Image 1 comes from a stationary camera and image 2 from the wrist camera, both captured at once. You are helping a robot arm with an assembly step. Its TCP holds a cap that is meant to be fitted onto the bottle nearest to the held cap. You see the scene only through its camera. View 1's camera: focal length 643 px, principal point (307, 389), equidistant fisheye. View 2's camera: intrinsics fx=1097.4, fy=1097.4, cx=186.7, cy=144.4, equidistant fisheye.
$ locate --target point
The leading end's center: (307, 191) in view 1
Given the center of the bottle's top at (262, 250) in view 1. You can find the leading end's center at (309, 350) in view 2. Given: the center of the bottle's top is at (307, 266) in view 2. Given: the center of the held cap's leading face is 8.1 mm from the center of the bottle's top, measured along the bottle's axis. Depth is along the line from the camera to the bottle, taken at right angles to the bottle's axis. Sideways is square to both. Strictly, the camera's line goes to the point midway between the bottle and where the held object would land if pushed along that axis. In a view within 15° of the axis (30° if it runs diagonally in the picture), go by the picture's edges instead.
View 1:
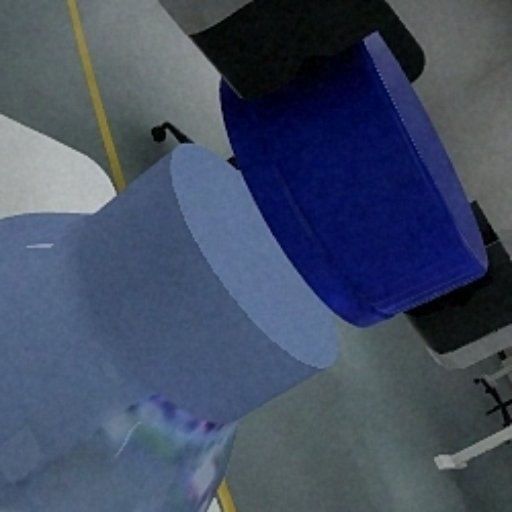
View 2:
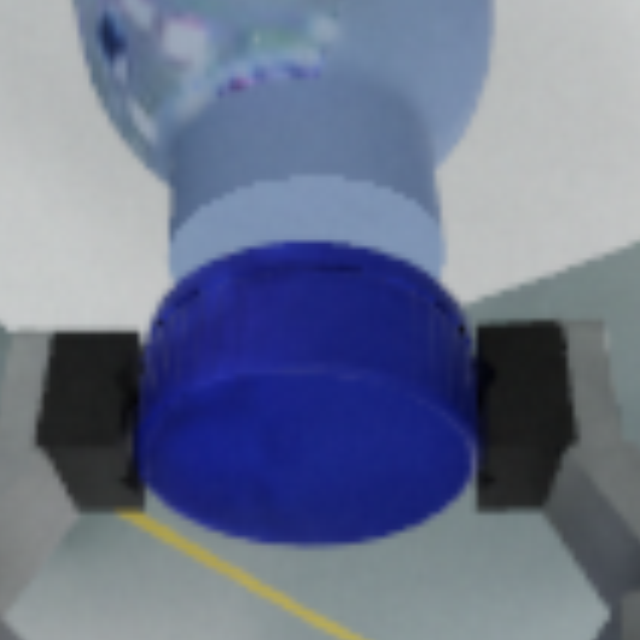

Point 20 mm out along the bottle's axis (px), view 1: (390, 164)
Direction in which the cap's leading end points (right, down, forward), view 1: [-0.85, 0.34, 0.41]
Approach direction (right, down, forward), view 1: [-0.80, 0.46, 0.38]
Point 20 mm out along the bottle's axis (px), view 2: (318, 408)
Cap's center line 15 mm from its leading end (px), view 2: (308, 452)
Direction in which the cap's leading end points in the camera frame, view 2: [0.08, -0.66, 0.74]
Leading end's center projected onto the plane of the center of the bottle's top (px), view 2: (306, 296)
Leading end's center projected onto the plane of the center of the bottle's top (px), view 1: (260, 223)
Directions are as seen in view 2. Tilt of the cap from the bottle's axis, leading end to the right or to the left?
Right
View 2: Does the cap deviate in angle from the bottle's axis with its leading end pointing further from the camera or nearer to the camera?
Further
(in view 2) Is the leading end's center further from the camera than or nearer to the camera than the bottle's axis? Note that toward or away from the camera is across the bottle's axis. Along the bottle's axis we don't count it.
Further
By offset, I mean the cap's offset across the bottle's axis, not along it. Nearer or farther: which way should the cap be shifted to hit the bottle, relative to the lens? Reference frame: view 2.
Nearer
